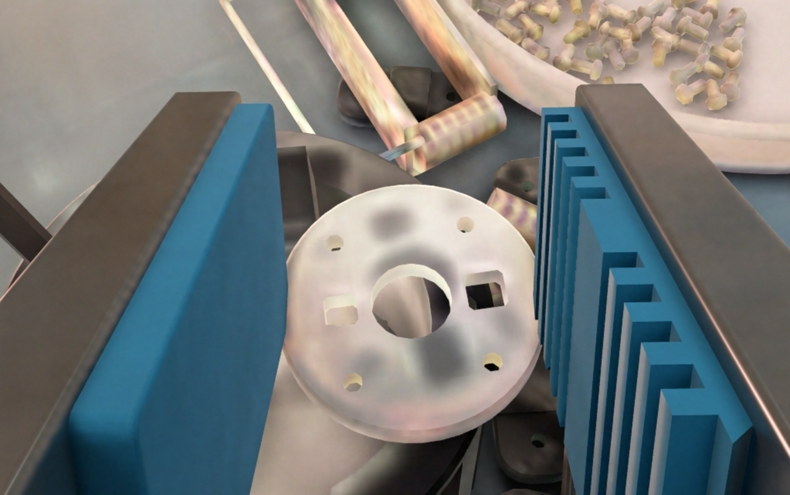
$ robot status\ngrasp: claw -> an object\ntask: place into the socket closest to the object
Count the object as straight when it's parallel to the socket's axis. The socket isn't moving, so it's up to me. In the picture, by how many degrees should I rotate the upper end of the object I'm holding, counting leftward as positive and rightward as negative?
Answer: -2°
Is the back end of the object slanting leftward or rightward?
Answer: It slants leftward.
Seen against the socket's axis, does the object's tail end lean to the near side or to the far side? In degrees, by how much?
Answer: 5° to the near side
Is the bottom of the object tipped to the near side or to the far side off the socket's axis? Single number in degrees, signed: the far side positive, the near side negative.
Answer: +5
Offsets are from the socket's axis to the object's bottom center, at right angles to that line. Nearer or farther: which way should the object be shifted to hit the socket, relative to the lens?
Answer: Farther
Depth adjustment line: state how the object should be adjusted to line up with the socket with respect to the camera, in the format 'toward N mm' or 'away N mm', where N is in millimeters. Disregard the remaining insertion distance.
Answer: away 3.2 mm
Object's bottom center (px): [411, 311]
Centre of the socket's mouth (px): [241, 326]
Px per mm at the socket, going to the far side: 8.9
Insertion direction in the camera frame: [0.02, 0.53, 0.85]
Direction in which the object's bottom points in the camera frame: [0.03, 0.45, 0.89]
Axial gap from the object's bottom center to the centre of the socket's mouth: 2.8 mm
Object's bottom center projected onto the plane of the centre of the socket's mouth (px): [411, 324]
